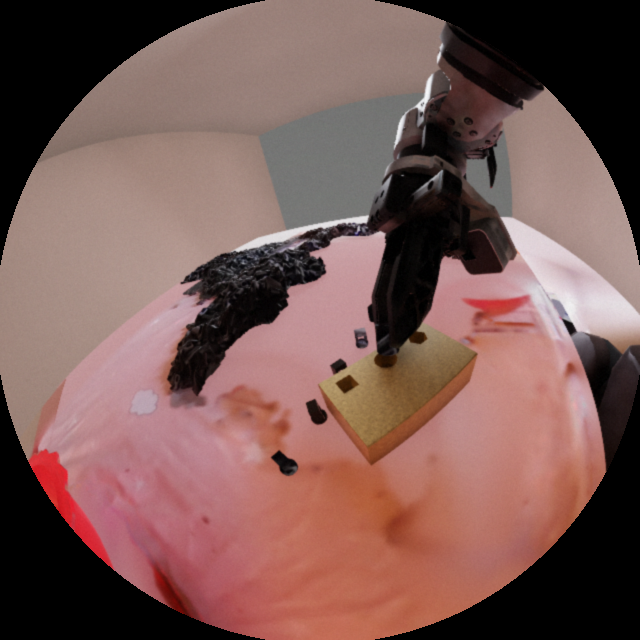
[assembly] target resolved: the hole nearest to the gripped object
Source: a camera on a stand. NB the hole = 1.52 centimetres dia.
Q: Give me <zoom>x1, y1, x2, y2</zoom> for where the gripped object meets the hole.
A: <zoom>330, 310, 430, 410</zoom>
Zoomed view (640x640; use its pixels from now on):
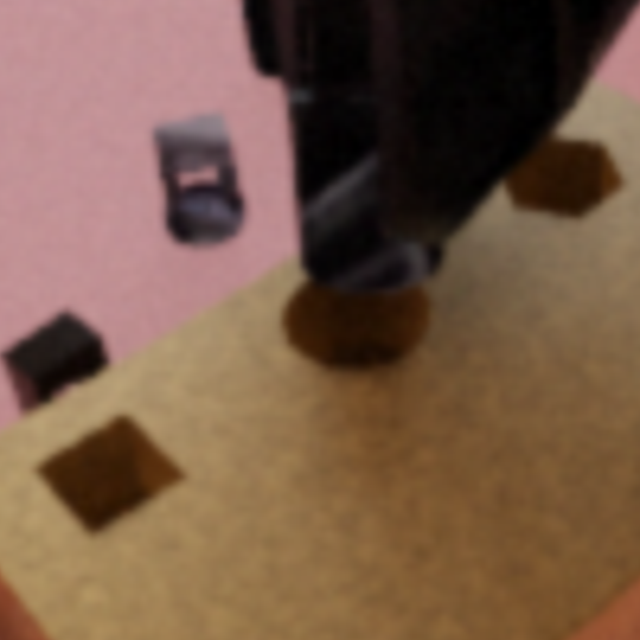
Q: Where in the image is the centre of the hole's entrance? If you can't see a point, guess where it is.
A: [356, 315]
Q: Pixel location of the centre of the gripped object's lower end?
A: [374, 286]
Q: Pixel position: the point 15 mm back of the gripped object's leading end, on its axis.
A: [364, 140]
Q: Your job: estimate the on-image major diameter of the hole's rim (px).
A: 148
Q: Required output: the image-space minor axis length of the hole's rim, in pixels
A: 105
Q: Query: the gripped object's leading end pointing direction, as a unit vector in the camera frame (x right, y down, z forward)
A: [0.12, 0.99, 0.08]
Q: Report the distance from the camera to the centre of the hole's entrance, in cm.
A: 14.7 cm
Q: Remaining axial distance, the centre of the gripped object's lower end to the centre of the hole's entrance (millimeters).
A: 2.7 mm
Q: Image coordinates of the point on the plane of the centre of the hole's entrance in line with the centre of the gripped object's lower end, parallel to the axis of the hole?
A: [376, 305]
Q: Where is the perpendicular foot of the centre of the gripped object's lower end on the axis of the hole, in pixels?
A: [355, 296]
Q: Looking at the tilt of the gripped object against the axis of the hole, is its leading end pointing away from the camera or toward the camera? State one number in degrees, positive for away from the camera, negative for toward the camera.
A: -28
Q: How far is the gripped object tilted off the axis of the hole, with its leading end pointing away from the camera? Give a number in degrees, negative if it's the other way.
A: -28
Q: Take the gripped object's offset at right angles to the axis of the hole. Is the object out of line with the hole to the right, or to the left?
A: right
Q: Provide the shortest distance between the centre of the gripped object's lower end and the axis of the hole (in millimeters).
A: 2.3
